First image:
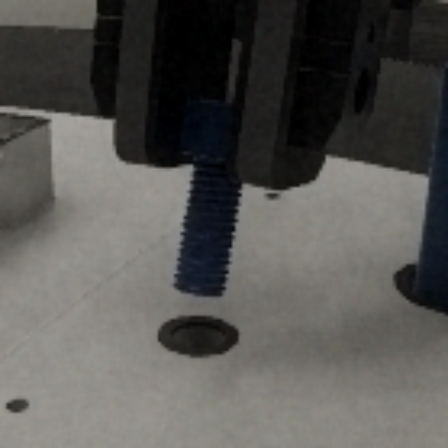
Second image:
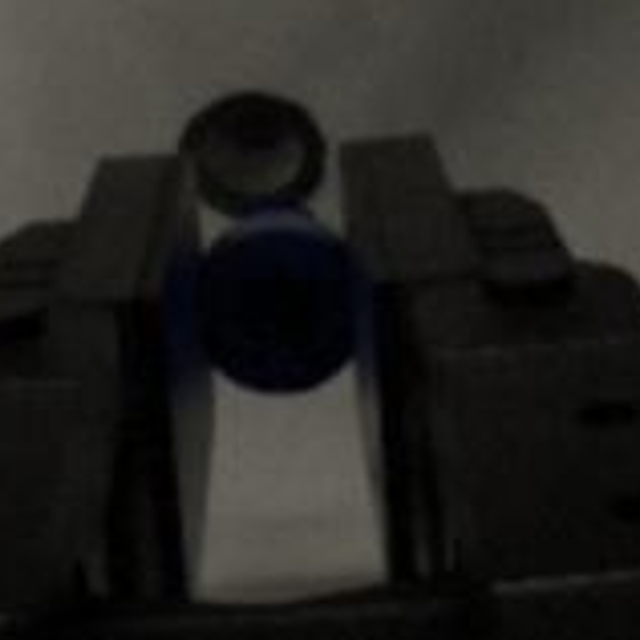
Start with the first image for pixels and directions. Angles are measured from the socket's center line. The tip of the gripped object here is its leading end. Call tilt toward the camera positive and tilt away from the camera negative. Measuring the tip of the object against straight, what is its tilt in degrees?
+16°
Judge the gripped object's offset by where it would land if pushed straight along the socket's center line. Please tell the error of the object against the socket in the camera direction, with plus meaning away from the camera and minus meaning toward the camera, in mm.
-3.9 mm
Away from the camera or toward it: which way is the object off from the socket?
toward
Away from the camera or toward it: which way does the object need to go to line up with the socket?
away
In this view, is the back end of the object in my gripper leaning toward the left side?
No
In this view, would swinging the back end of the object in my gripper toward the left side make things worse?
No
